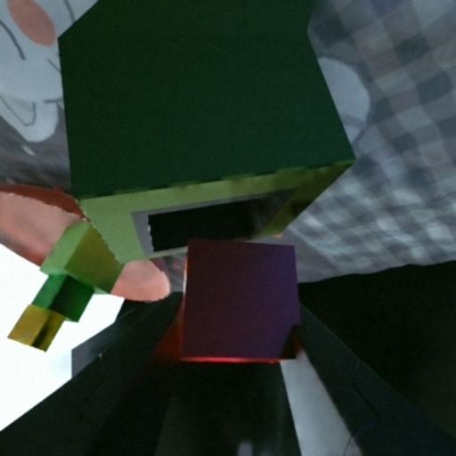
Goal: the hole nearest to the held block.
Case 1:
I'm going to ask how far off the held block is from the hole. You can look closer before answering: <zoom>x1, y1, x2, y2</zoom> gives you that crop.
<zoom>60, 110, 330, 380</zoom>
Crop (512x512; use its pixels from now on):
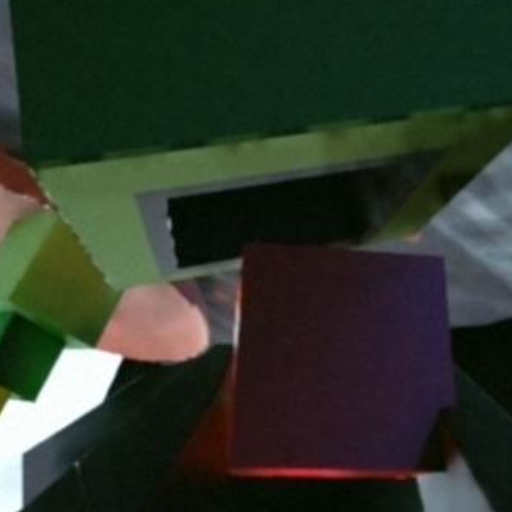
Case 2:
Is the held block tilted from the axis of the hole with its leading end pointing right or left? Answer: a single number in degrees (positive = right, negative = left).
+13
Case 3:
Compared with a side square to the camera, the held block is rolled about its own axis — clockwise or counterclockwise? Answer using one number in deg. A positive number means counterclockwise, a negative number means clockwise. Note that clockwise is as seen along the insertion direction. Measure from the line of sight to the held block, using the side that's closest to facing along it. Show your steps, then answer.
Across its leading end, its midline runs from (239, 275) to (414, 286)
Square to the camera, that would run from (240, 280) to (417, 281)
So it's rolled about 10° clockwise
=> -10
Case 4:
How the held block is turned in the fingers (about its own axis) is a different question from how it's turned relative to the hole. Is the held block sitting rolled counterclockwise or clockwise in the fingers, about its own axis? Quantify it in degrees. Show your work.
Across its leading end, its midline runs from (239, 275) to (414, 286)
Square in the fingers, that would run from (240, 280) to (417, 281)
So it's rolled about 10° clockwise
=> Clockwise, 10°
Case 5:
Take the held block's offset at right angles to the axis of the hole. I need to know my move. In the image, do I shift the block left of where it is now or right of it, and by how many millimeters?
Left of it, 4.7 mm
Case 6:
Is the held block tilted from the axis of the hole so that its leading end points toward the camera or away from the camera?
Away
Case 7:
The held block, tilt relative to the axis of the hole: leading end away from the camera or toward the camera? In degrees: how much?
Away, 8°
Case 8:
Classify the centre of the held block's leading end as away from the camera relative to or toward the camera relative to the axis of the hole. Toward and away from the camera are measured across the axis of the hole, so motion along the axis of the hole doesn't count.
Away
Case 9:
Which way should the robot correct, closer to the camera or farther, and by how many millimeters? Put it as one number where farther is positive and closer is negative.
-15.0 mm
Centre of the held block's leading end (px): (328, 281)
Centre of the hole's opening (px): (284, 221)
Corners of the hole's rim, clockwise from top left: (163, 199), (422, 159), (362, 236), (177, 269)
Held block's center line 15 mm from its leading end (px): (327, 371)
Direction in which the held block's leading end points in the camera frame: [0.01, -0.91, 0.41]
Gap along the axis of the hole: 7.3 mm
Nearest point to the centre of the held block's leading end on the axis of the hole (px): (294, 268)
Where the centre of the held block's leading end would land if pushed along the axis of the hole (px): (318, 240)
